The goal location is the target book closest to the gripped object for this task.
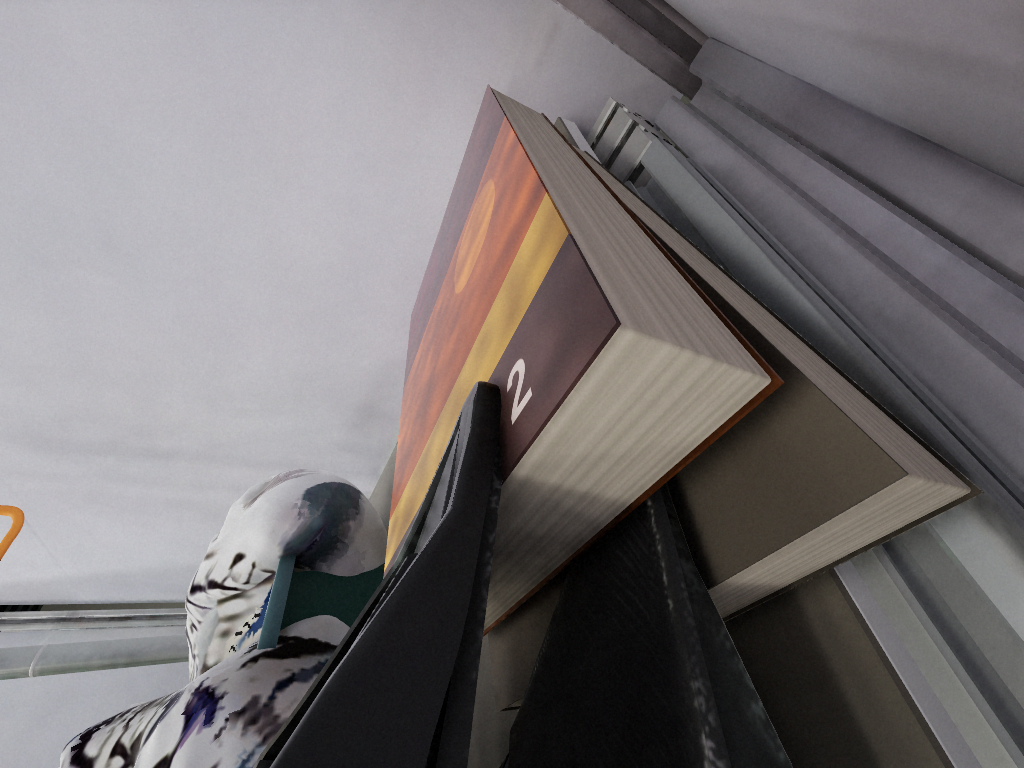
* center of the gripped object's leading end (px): (509, 336)
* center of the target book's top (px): (526, 355)
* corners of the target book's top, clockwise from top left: (545, 127), (910, 474), (496, 715), (454, 333)
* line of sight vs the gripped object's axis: 70.5°
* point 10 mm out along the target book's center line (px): (503, 349)
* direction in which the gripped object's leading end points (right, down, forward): [0.90, 0.22, 0.37]
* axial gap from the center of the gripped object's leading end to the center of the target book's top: 7.0 mm
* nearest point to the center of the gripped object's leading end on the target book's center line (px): (510, 351)
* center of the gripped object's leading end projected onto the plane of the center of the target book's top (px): (524, 340)
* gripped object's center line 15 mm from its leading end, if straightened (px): (475, 326)
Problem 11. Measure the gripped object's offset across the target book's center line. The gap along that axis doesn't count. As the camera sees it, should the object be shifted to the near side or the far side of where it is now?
the near side
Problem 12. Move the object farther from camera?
No
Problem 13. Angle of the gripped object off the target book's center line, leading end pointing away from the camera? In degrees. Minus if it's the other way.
-2.5
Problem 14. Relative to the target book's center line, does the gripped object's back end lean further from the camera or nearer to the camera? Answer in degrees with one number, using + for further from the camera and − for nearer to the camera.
2.5
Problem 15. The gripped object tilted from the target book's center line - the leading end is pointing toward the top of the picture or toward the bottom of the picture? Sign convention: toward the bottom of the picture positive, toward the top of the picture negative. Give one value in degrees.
0.4
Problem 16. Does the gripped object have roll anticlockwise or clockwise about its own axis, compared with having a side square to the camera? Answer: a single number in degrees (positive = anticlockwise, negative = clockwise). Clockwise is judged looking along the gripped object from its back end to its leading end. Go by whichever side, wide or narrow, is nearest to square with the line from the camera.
-32.6
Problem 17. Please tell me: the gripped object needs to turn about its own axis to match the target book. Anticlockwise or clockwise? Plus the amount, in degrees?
1.4° anticlockwise
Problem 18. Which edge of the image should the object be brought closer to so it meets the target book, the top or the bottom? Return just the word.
bottom
